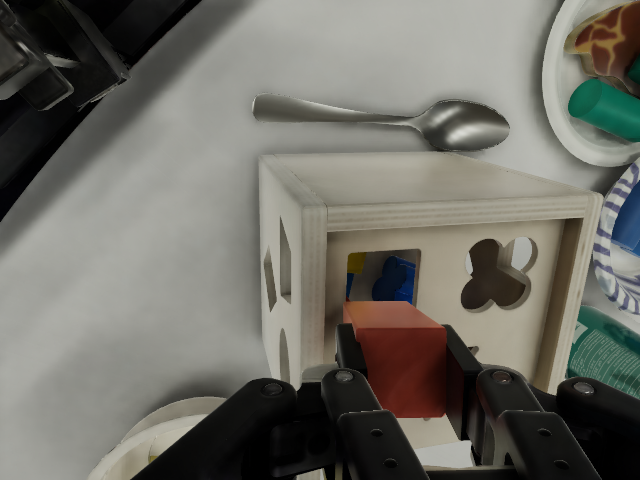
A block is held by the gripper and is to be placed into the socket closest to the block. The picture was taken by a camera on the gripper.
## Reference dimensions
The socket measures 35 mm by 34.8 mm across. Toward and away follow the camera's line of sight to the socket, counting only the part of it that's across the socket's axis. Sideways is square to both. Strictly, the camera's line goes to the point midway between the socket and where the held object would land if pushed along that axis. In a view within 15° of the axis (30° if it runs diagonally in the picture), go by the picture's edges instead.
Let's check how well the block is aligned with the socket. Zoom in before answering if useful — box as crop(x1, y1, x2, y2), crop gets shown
crop(210, 130, 560, 480)
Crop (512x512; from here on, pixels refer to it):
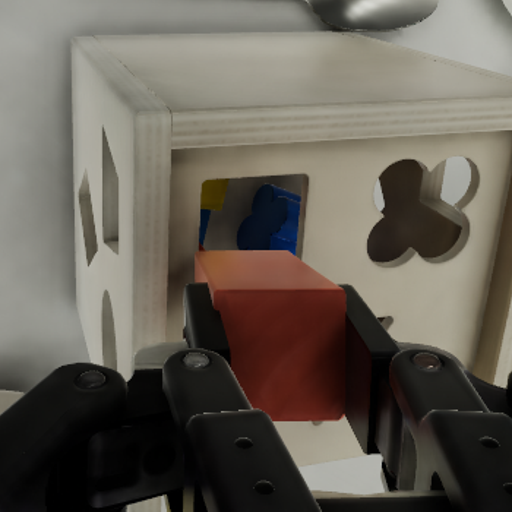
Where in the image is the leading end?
[242, 297]
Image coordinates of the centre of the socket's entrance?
[252, 229]
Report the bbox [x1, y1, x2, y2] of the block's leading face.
[194, 248, 290, 345]
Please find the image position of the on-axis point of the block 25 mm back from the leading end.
[255, 316]
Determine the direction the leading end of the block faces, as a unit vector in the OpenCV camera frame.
[-0.02, -0.01, 1.00]
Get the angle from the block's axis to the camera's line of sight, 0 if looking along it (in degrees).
14.1
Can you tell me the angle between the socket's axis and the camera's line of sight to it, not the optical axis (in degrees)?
32.4
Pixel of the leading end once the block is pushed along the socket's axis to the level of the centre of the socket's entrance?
[231, 282]
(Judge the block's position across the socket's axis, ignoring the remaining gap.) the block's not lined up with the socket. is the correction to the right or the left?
to the right
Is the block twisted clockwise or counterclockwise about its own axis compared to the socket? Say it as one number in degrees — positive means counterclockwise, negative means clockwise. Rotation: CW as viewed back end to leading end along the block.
-0.1
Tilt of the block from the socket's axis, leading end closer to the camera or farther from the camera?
Farther
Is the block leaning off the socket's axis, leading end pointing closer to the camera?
No
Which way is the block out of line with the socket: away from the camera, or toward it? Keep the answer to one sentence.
It is out of line away from the camera.
